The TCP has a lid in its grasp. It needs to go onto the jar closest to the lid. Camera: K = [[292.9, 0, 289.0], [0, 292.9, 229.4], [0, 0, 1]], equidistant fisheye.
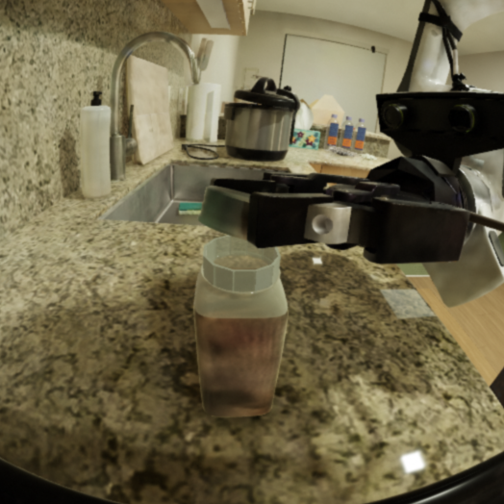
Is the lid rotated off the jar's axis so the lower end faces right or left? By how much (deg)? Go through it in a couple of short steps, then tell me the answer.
Lower end at (243, 229)
10 mm back along its center line: (248, 209)
If it were straight, that would be at (244, 210)
The difference has a component of 4.2 px right
At about 2.12 px/mm, that's 4.2 / 2.12 = 2.0 mm
Its back end leans asin(2.0 / 10) = 12° that way, so its lower end points left
Final answer: 12° left
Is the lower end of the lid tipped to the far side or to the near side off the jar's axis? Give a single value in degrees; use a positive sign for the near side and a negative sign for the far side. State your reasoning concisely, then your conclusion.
If it were straight, the lid would be seen about 66° from end-on
It's seen about 80° from end-on
Its back end leans 80 - 66 = 14° to the far side, so its lower end points to the near side
Final answer: 14
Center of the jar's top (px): (241, 251)
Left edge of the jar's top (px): (202, 248)
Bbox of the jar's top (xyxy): [203, 234, 280, 271]
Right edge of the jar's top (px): (280, 253)
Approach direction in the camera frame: [-0.12, 0.91, 0.39]
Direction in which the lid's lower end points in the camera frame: [-0.28, 0.95, 0.13]
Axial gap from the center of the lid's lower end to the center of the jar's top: 11.7 mm
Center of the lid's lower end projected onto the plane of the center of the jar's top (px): (241, 251)
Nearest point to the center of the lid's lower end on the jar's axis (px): (242, 229)
